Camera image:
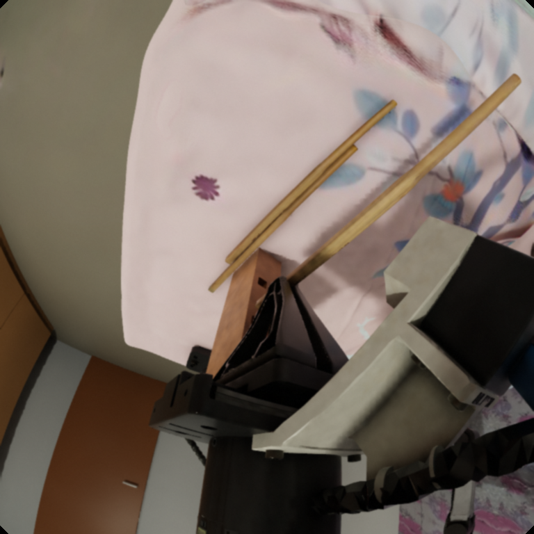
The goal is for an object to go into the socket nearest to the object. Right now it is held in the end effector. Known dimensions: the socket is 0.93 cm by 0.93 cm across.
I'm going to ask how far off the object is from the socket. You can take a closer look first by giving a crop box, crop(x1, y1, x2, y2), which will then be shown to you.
crop(190, 270, 290, 370)
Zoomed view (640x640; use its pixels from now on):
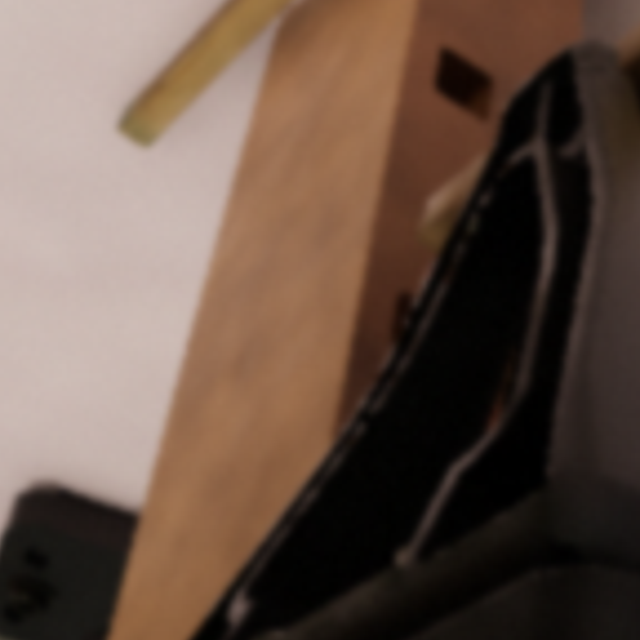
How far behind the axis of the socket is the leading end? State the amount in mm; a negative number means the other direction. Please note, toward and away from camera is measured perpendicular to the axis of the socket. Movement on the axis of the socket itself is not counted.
0.0
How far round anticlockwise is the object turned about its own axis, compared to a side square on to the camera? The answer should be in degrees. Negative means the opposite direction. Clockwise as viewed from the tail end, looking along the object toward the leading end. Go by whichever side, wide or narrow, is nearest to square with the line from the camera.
+23
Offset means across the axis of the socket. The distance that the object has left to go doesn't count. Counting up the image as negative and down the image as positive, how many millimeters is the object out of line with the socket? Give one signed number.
-8.1 mm
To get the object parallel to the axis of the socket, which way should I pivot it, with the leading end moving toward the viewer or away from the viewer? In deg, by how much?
toward, 7 deg
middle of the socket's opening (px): (426, 336)
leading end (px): (442, 235)
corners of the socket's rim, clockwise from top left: (399, 287), (461, 323), (453, 385), (388, 349)
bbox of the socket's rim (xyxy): [388, 287, 461, 385]
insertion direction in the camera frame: [-0.63, 0.57, 0.53]
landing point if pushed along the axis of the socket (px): (384, 280)
